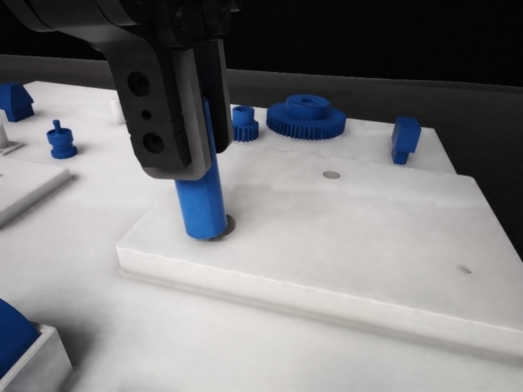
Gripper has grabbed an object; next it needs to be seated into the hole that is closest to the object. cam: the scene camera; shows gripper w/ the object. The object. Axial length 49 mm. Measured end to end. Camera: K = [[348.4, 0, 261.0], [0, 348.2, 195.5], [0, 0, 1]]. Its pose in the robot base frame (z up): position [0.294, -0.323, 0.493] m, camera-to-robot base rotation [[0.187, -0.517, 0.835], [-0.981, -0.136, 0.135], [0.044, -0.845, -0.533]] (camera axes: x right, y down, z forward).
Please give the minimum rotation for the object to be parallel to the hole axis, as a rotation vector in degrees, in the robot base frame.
[8, -2, 0]
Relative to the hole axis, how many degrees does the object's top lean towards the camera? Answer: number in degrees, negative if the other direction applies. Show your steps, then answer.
Bottom at (206, 227)
20 mm back along its center line: (197, 181)
If it were straight, that would be at (204, 183)
The difference has a component of 2.0 px further from the camera
At about 1.39 px/mm, that's 2.0 / 1.39 = 1.4 mm
Its top leans asin(1.4 / 20) = 4° that way, so its bottom points nearer to the camera
So: -4
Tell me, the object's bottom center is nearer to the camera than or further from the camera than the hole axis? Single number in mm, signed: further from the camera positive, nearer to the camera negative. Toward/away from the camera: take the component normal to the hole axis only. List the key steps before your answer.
Bottom at (206, 227), hole at (215, 224)
Gap along the axis ≈ 3.4 mm
Pushed straight in, it lands at (207, 234)
Its miss has a component of 9.8 px nearer to the camera
Scale that way ≈ 1.52 px/mm
Offset = 9.8 / 1.52 = 6.4 mm
So: -6.4
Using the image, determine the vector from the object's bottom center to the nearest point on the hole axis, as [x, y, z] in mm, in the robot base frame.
[7.2, -1.2, 0.0]
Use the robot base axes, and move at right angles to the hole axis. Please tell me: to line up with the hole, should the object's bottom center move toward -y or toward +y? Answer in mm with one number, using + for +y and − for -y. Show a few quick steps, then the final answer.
Move to the right ≈ 3.5 mm, along [0.33, -0.94, 0.00]
Move further from the camera ≈ 6.4 mm, along [0.94, 0.33, 0.00]
y: 3.5 × -0.94 + 6.4 × 0.33 = -1.2 mm
So: -1.2
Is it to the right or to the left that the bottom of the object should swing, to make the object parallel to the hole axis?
left
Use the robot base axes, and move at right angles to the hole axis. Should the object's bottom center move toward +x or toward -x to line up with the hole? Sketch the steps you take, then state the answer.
Move to the right ≈ 3.5 mm, along [0.33, -0.94, 0.00]
Move further from the camera ≈ 6.4 mm, along [0.94, 0.33, 0.00]
x: 3.5 × 0.33 + 6.4 × 0.94 = 7.2 mm
So: +x
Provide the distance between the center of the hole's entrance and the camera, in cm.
14.5 cm
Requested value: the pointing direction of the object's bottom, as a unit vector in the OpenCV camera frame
[0.08, 0.87, 0.48]
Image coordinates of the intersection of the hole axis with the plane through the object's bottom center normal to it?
(215, 217)
